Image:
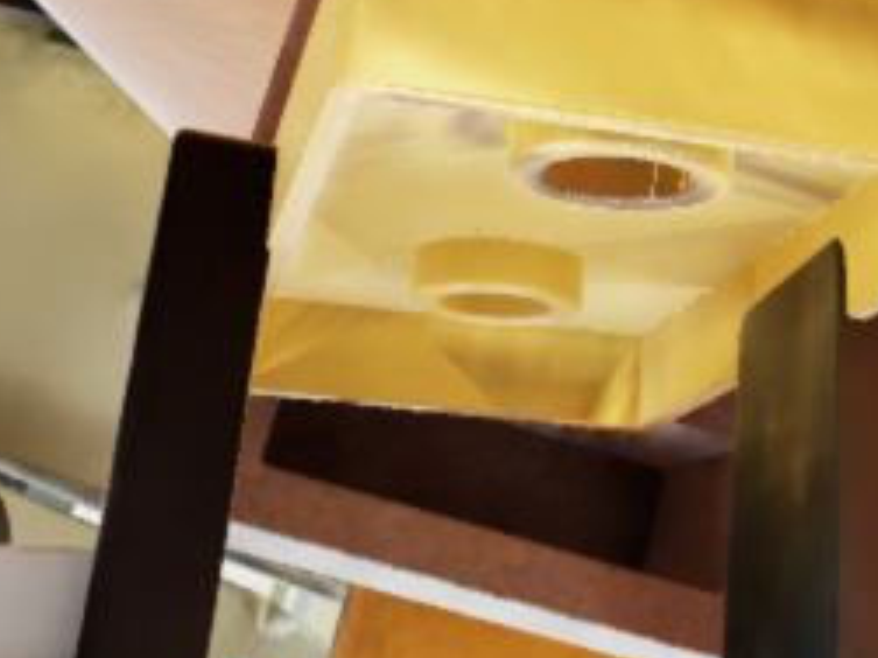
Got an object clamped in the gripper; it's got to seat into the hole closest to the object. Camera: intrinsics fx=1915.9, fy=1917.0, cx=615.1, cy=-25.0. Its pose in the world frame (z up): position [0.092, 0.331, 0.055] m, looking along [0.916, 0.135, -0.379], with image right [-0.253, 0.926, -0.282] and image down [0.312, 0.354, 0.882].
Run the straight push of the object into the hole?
No. Swing the object's rear end 2.6° toward the bottom of the picture, pivoting on its leading end. Roll it 10.3° clockwise, as seen from its rear end. Move the object 7.7 mm to the right and 8.0 mm toward the bottom of the picture. Then guide it straight in.
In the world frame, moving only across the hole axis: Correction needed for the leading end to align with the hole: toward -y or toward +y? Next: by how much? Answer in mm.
9.7 mm +y
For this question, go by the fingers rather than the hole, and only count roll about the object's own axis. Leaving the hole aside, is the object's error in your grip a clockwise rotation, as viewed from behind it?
No
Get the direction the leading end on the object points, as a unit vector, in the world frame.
[1.00, 0.01, 0.04]
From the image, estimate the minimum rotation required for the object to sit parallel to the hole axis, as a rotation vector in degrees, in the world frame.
[0, 2, -1]
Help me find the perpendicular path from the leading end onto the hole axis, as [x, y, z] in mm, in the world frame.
[0.0, 9.7, 5.4]
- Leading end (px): (441, 359)
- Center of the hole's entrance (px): (516, 454)
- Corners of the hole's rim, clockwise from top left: (307, 311), (755, 445), (723, 596), (259, 463)
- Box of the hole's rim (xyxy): [259, 311, 755, 596]
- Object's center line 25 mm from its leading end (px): (494, 303)
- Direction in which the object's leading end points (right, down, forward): [-0.25, 0.36, 0.90]
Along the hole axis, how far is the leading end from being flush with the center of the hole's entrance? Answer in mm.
Unclear when looking along the axis: probably 0 to 14 mm. A look from the side would settle it.
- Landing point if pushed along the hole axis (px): (435, 363)
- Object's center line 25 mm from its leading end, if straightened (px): (494, 317)
